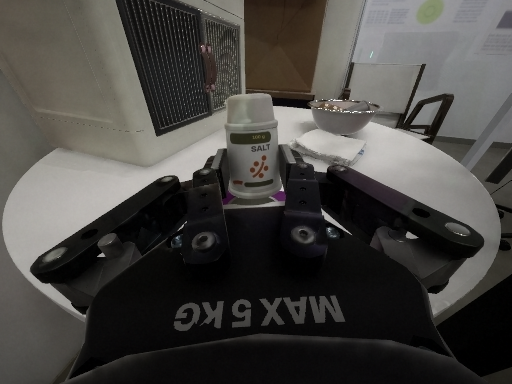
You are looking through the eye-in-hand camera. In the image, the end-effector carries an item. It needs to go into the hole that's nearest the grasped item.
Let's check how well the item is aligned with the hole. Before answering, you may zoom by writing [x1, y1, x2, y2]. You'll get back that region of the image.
[150, 60, 350, 260]
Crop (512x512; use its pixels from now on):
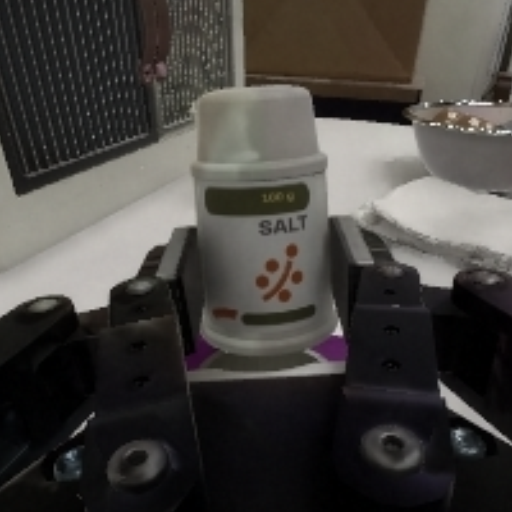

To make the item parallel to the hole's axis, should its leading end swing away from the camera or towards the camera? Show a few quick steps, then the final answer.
If it were straight, the item would be seen about 56° from end-on
It's seen about 65° from end-on
Its rear end leans 65 - 56 = 9° away from the camera, so its leading end points towards the camera
Final answer: away

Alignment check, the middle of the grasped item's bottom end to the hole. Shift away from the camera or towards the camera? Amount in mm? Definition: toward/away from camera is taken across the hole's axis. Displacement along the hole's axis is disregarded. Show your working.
Leading end at [269, 325], hole at [267, 383]
Gap along the axis ≈ 28.6 mm
Pushed straight in, it lands at [267, 390]
Its miss has a component of 7.7 px towards the camera
Scale that way ≈ 1.81 px/mm
Offset = 7.7 / 1.81 = 4.3 mm
Final answer: away, 4.3 mm

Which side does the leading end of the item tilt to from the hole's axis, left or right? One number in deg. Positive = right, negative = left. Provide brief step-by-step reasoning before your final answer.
Leading end at [269, 325]
50 mm back along its center line: [259, 162]
If it were straight, that would be at [272, 168]
The difference has a component of 13.7 px left
At about 3.67 px/mm, that's 13.7 / 3.67 = 3.7 mm
Its rear end leans asin(3.7 / 50) = 4° that way, so its leading end points right
Final answer: 4

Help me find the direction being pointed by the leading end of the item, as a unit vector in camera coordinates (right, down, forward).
[0.05, 0.89, 0.44]
